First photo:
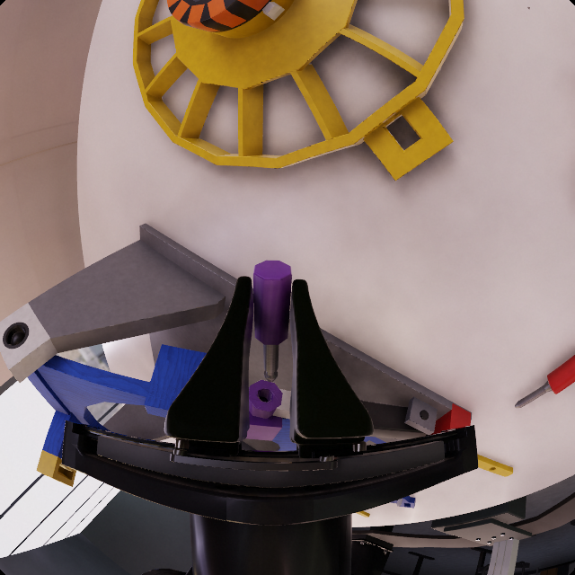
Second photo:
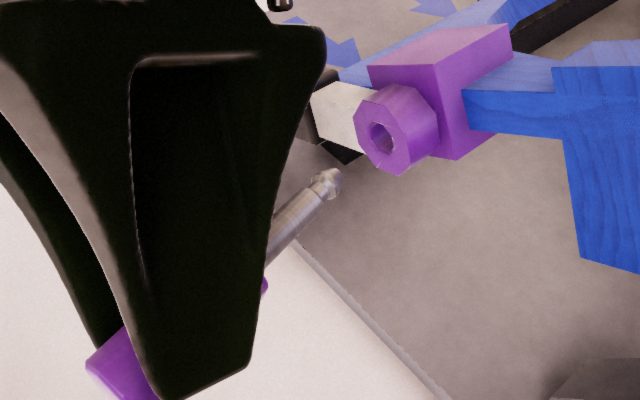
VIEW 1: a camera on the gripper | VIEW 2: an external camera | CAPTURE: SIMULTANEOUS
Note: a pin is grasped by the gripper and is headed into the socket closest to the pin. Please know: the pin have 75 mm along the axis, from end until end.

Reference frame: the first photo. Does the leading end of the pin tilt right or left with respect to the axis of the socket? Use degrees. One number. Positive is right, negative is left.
13

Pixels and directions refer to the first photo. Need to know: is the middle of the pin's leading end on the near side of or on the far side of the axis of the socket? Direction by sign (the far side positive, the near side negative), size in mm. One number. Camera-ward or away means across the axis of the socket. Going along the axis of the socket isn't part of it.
2

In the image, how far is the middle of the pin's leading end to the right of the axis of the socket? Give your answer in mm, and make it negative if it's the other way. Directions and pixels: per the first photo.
-1

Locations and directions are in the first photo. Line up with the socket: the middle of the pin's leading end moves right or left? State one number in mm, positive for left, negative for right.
-1

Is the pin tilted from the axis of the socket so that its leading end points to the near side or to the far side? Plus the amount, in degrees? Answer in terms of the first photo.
1 degree to the near side

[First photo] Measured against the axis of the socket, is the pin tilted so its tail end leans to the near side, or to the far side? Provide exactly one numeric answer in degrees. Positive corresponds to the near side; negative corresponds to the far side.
-1
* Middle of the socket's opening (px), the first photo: (265, 395)
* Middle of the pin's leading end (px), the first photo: (270, 379)
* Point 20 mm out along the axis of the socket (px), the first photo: (272, 379)
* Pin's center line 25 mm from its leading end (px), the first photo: (271, 351)
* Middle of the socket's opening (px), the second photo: (380, 138)
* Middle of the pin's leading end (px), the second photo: (337, 173)
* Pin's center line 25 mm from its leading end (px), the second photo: (277, 232)
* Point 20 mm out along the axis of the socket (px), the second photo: (325, 173)
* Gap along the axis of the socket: 17 mm
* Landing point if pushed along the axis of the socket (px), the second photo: (382, 144)
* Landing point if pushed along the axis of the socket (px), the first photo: (265, 393)

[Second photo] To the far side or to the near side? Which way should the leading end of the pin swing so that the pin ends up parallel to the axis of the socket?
Near side

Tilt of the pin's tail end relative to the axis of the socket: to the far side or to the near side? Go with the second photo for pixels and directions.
Near side

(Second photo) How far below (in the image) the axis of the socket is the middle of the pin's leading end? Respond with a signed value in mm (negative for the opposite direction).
2
